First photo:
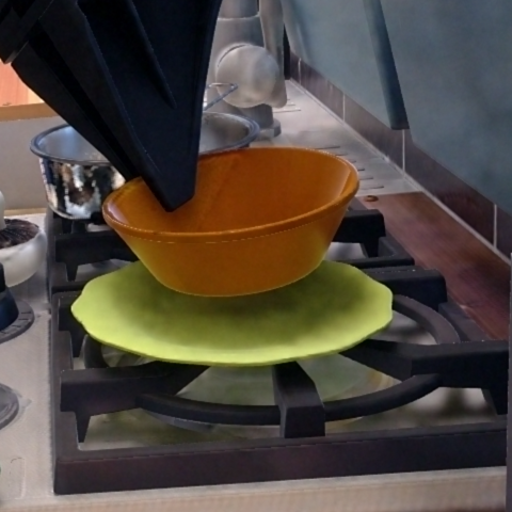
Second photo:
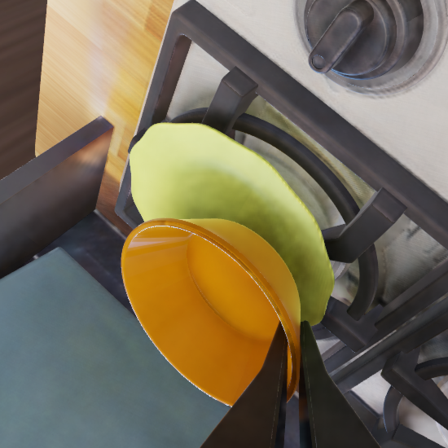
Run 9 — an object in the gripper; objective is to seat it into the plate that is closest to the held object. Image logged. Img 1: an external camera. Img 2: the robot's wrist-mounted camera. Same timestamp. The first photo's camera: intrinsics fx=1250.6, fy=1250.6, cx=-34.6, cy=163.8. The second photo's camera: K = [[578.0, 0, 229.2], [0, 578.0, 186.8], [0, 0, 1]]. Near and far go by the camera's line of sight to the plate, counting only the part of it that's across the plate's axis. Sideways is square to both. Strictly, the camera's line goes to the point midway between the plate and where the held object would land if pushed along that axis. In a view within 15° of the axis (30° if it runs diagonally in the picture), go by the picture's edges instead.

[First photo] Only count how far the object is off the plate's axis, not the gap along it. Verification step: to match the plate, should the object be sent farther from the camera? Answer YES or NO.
NO

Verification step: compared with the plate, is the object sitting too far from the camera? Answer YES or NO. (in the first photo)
YES

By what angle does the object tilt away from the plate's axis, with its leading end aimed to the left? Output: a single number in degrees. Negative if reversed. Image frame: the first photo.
-4

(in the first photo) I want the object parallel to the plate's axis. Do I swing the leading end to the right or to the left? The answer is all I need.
left

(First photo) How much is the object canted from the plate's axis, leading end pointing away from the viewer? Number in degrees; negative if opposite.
3

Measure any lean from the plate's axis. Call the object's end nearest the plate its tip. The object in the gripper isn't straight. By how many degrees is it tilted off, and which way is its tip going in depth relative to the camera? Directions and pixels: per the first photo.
3°, tip away from the camera
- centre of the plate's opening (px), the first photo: [243, 303]
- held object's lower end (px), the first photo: [238, 265]
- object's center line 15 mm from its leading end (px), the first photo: [232, 221]
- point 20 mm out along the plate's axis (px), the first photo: [239, 241]
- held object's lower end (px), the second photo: [242, 278]
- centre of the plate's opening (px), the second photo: [219, 236]
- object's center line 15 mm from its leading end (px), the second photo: [219, 301]
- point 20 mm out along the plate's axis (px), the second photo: [187, 266]
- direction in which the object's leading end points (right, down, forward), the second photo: [0.59, -0.45, 0.67]
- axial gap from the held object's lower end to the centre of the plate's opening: 6.3 mm
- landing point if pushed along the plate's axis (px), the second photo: [251, 268]
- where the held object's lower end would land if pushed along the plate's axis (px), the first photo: [239, 283]

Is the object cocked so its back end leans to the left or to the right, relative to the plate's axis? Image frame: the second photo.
left

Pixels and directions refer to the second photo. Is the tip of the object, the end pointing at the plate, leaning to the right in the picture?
Yes

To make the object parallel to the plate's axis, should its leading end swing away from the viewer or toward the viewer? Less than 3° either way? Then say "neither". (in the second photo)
toward

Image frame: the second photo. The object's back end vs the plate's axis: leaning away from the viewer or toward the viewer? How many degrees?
4° toward
